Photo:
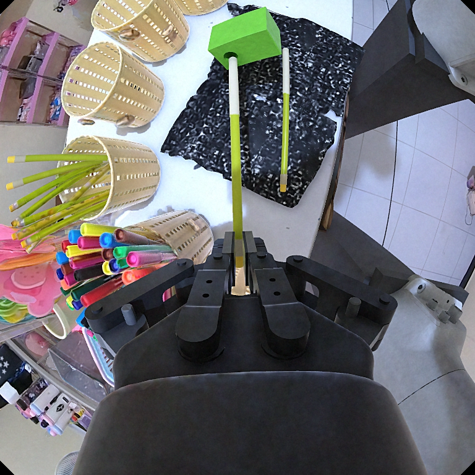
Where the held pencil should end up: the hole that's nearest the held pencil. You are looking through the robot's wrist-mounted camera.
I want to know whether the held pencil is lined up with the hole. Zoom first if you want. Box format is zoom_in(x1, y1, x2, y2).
zoom_in(180, 20, 280, 120)
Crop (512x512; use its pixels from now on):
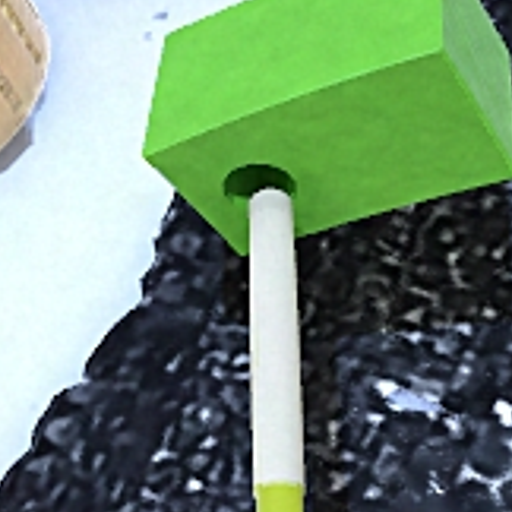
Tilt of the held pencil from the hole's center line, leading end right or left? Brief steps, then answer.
Leading end at (270, 198)
50 mm back along its center line: (277, 421)
If it were straight, that would be at (251, 416)
The difference has a component of 26.3 px right
At about 6.6 px/mm, that's 26.3 / 6.6 = 4.0 mm
Its rear end leans asin(4.0 / 50) = 5° that way, so its leading end points left
=> Left
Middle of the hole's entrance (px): (259, 188)
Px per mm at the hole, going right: 5.9
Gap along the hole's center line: 2.6 mm
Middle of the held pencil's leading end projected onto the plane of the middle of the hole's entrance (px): (271, 188)
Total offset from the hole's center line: 2.0 mm
